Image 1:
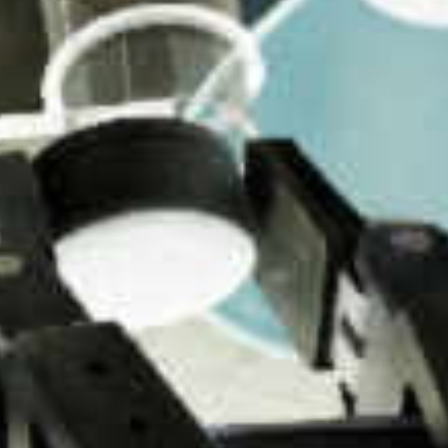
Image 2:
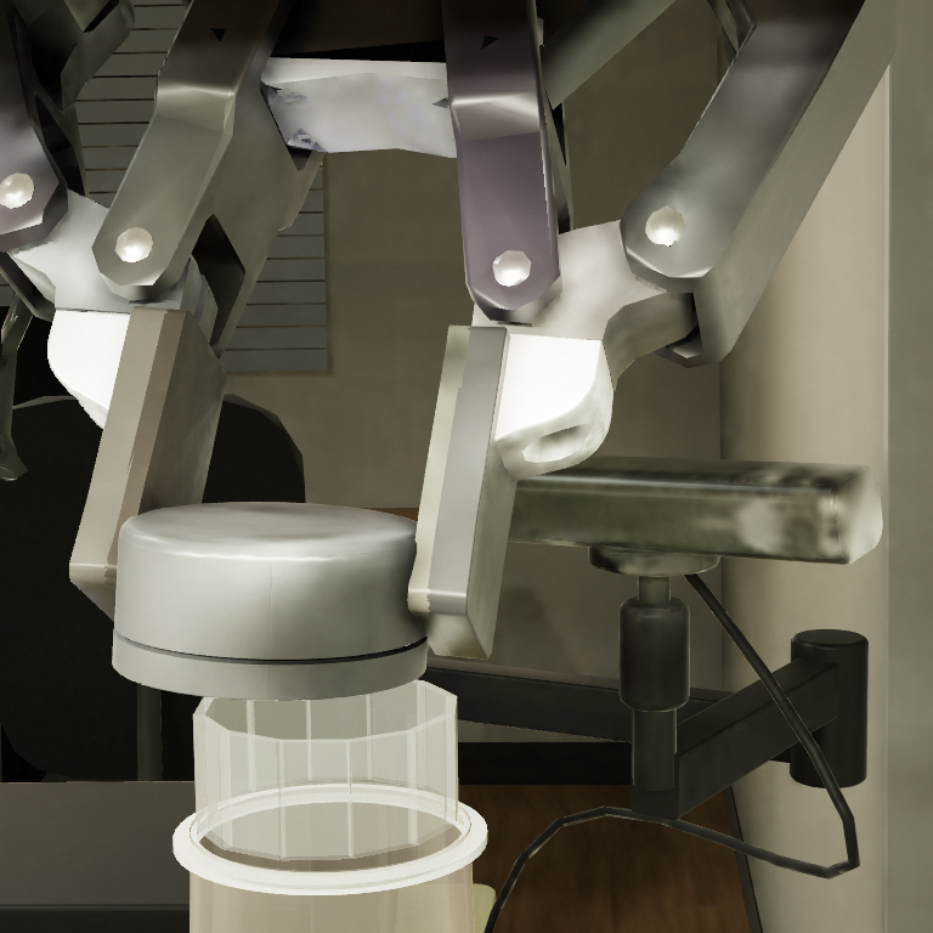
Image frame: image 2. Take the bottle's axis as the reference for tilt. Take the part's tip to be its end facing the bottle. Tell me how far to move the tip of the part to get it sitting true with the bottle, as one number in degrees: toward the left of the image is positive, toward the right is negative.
-4°
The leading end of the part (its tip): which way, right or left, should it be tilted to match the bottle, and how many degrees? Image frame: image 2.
Right, 4°
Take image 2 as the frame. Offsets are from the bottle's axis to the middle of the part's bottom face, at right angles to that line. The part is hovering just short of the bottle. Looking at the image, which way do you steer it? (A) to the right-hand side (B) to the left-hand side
A
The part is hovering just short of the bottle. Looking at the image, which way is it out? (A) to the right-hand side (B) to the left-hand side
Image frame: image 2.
B
